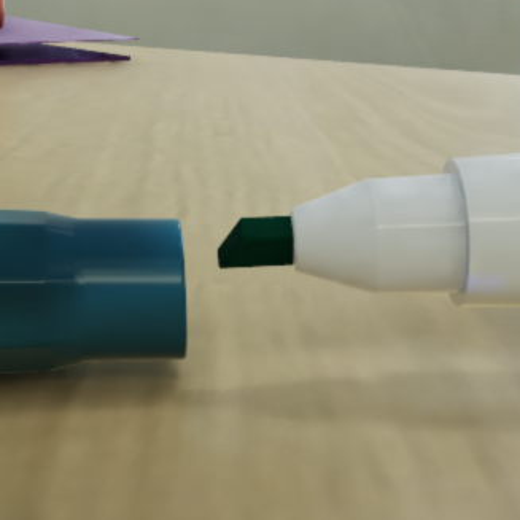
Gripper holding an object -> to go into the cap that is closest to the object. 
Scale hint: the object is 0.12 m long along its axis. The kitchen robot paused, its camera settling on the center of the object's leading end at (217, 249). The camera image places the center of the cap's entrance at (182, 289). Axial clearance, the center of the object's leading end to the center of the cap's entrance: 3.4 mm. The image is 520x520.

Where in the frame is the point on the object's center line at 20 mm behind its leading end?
(410, 241)

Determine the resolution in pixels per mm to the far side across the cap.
0.4

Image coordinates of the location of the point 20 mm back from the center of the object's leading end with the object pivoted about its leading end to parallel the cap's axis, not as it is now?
(409, 249)

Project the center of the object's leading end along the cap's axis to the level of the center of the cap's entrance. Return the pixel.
(182, 249)

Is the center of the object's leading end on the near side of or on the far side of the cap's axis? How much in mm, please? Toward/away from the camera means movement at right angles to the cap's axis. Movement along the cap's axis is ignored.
Hard to tell from this view: probably between 13.0 mm to the near side and 2.0 mm to the far side. A closer look or another angle would help.

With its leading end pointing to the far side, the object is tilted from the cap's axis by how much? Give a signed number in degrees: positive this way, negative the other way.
3

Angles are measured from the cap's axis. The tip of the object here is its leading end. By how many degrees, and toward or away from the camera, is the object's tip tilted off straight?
3 degrees, away from the camera.

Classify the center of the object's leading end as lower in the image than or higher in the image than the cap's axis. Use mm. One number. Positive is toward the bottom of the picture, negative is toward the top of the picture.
-4.0

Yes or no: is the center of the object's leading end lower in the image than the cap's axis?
no

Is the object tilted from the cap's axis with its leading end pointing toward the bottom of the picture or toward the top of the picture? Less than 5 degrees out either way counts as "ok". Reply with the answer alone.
ok

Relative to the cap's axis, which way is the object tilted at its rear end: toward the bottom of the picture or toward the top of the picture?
up
